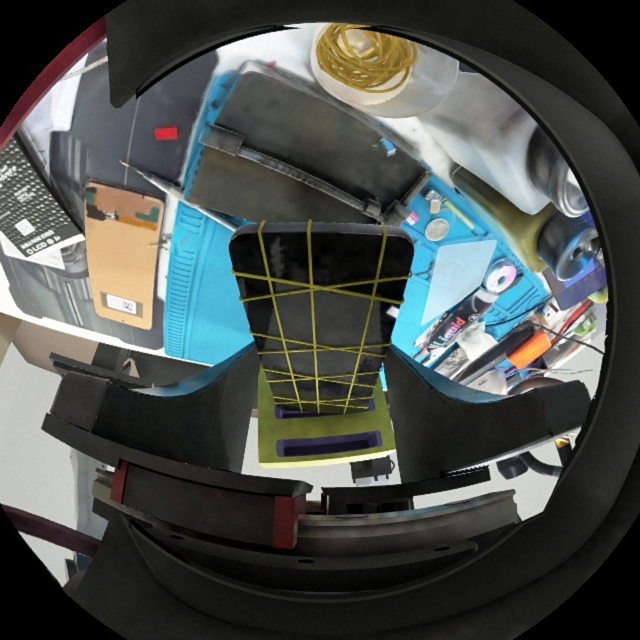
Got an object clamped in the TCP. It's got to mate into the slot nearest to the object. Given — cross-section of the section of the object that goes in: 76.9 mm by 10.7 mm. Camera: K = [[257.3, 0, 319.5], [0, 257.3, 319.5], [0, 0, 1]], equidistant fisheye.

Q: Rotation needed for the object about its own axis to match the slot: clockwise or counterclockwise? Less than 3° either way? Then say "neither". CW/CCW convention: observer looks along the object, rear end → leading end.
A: Counterclockwise

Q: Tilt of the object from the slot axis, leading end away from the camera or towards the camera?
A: Towards

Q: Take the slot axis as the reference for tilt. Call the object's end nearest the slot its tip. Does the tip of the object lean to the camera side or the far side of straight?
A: It leans to the camera side, by 2°.

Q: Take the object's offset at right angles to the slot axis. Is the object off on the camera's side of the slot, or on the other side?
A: the camera's side

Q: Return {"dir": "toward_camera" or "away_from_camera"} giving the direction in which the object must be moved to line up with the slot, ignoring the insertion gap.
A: {"dir": "away_from_camera"}

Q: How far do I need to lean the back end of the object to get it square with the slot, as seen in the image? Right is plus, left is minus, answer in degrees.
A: 5°

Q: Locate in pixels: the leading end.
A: (321, 408)

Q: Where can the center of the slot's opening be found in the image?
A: (325, 408)

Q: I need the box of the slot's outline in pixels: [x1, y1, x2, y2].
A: [279, 396, 371, 418]

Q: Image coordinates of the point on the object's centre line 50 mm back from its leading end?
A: (321, 380)

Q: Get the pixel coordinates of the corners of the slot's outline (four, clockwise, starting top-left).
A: (279, 403), (368, 396), (371, 410), (280, 418)

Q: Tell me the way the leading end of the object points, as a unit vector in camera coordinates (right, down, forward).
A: [0.01, 0.68, 0.73]

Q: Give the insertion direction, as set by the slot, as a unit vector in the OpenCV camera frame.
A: [-0.07, 0.63, 0.77]

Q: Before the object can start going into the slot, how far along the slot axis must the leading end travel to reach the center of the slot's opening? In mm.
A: Can't tell exactly at this size: probably 0 to 8 mm. A closer look would settle it.

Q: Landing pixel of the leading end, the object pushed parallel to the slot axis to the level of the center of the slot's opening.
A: (321, 409)

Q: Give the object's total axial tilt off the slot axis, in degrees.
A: 5°
